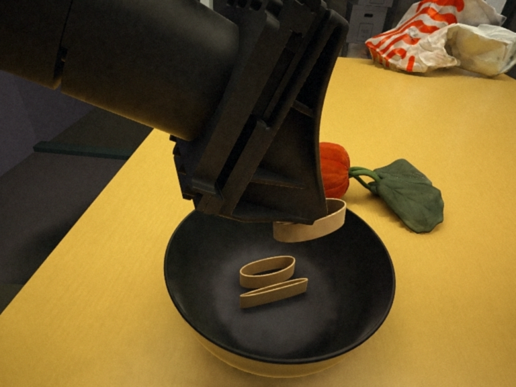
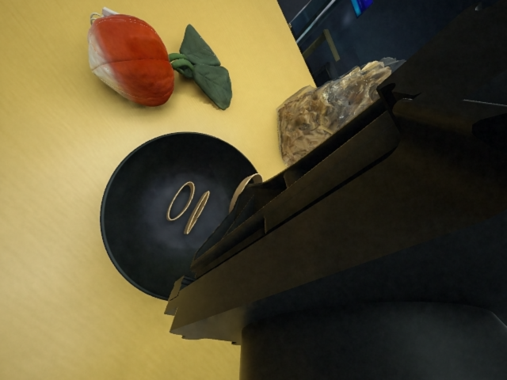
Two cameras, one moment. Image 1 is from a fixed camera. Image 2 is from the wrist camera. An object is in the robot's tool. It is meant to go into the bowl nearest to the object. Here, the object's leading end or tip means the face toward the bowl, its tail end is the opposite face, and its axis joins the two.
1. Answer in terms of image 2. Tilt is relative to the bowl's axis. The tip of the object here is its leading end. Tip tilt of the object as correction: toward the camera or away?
As correction, the tip should be tilted 6° toward the camera.

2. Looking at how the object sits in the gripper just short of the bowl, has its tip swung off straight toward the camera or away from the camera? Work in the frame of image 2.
Its tip has swung 6° away from the camera.

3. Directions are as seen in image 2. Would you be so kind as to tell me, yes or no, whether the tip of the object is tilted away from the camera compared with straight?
Yes

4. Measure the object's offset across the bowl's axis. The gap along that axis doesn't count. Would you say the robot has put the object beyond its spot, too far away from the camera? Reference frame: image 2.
Yes

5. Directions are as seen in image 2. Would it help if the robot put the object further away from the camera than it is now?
No
